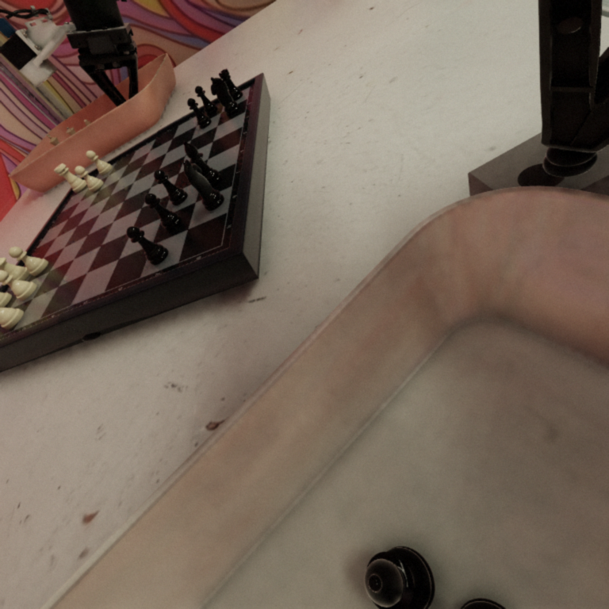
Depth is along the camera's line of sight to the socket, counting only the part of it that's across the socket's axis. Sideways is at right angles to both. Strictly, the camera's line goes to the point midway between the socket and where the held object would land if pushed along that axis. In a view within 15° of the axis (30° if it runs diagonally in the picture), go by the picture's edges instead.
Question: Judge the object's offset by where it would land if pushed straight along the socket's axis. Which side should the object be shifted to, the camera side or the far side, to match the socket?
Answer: The far side, 6.4 mm.

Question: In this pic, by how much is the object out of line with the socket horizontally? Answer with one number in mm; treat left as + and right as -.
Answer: -6.7 mm
